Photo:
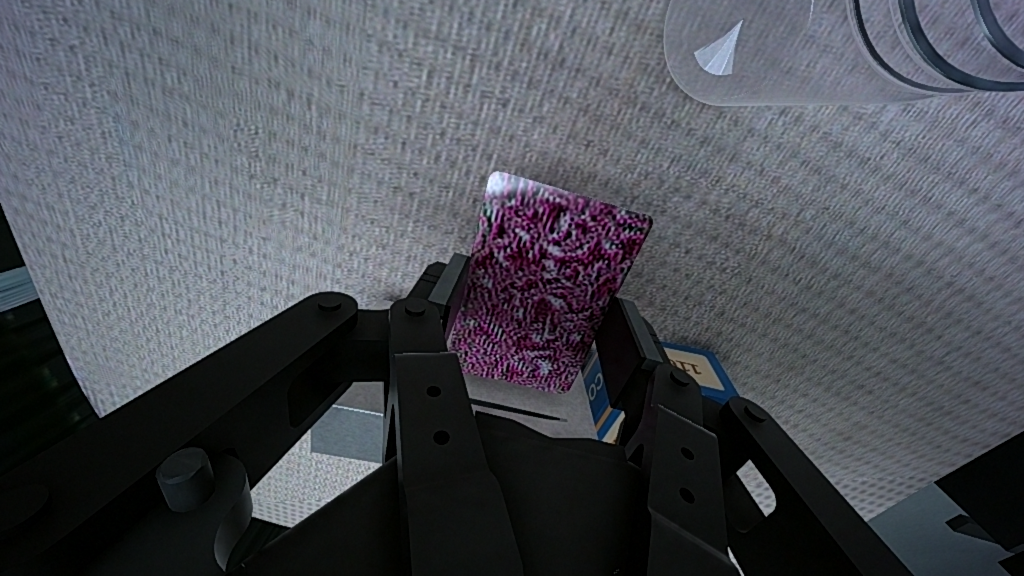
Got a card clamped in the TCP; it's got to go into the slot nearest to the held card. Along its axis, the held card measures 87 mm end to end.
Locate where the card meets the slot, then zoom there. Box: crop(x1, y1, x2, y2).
crop(330, 110, 690, 470)
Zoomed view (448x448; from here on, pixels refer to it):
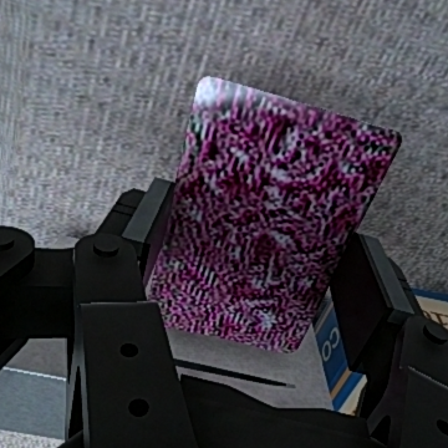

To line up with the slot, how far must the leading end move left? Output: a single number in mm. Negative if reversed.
0.4

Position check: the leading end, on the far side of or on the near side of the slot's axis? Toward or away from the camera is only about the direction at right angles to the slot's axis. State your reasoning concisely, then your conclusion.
Leading end at x=220, y=338, slot at x=208, y=368
Gap along the axis ≈ 7.9 mm
Pushed straight in, it lands at x=214, y=353
Its miss has a component of 16.4 px to the far side
Scale that way ≈ 2.1 px/mm
Offset = 16.4 / 2.1 = 7.8 mm
=> Far side

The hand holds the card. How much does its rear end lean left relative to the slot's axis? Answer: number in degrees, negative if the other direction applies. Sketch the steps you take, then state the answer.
Leading end at x=220, y=338
50 mm back along its center line: x=262, y=222
If it were straight, that would be at x=264, y=223
The difference has a component of 2.2 px left
At about 3.3 px/mm, that's 2.2 / 3.3 = 0.7 mm
Its rear end leans asin(0.7 / 50) = 1° that way, so its leading end points right
=> 1
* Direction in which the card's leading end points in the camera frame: [-0.26, 0.84, 0.47]
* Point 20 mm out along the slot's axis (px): x=223, y=328
